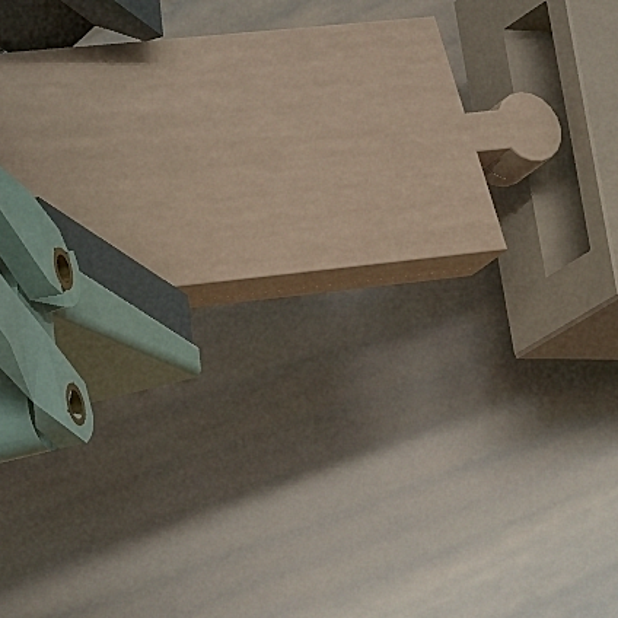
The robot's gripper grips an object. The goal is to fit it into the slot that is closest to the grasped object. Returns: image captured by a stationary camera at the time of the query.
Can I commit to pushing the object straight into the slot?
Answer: Not yet. Swing the object's back end 6.0 degrees toward the top of the picture and 3.2 degrees away from the viewer, pivoting on its leading end. Turn it 3.1 degrees clockwise, as seen from its back end. Then push it straight in.

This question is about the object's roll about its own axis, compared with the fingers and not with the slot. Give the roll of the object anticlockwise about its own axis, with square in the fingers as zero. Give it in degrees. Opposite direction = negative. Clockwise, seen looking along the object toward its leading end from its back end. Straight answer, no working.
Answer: 1.7
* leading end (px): [541, 136]
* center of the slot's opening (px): [546, 138]
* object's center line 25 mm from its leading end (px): [410, 149]
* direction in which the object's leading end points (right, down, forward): [0.82, -0.11, 0.56]
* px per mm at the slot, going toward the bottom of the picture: 6.5

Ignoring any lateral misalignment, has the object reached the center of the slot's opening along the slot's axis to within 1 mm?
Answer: yes
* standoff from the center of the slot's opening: 0.9 mm
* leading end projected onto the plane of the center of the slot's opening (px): [546, 136]
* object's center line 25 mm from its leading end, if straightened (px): [405, 132]
